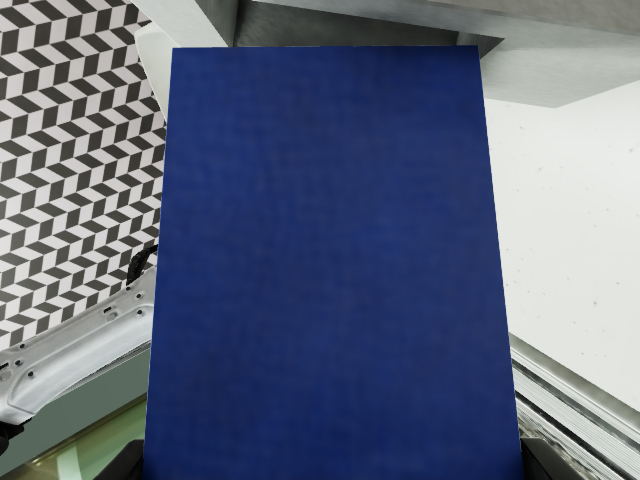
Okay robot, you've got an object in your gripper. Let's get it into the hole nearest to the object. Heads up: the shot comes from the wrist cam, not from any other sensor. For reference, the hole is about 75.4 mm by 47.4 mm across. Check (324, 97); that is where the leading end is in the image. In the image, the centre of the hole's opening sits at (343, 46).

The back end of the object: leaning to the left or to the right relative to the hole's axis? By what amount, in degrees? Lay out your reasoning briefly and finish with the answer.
Leading end at (324, 97)
50 mm back along its center line: (326, 265)
If it were straight, that would be at (300, 263)
The difference has a component of 25.8 px to the right
At about 3.47 px/mm, that's 25.8 / 3.47 = 7.4 mm
Its back end leans asin(7.4 / 50) = 9° that way, so its leading end points to the left
Final answer: Right, 9°

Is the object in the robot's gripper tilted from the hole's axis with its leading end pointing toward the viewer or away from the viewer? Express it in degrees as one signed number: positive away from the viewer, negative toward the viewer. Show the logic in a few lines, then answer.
If it were straight, the object would be seen about 79° from end-on
It's seen about 59° from end-on
Its back end leans 79 - 59 = 20° toward the viewer, so its leading end points away from the viewer
Final answer: 20

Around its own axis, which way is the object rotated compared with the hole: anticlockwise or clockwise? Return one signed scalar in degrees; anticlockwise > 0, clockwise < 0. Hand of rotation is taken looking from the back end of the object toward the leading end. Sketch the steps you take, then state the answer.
Across its leading end, its midline runs from (197, 98) to (450, 96)
Matched to the hole, that would run from (197, 98) to (450, 96)
So it's rolled about 0°
Final answer: 0

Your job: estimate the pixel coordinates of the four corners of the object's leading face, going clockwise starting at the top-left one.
(171, 46), (478, 44), (430, 132), (215, 134)

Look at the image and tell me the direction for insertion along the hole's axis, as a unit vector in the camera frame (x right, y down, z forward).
[0.15, -0.98, -0.13]

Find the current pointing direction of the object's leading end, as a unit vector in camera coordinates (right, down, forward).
[-0.01, -0.98, 0.22]

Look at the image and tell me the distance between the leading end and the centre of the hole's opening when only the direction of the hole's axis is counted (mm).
14.8 mm

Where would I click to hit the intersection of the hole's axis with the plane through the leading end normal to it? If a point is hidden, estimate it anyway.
(335, 98)

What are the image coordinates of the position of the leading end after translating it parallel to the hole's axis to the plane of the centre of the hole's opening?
(331, 44)

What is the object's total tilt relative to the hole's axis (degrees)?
22°
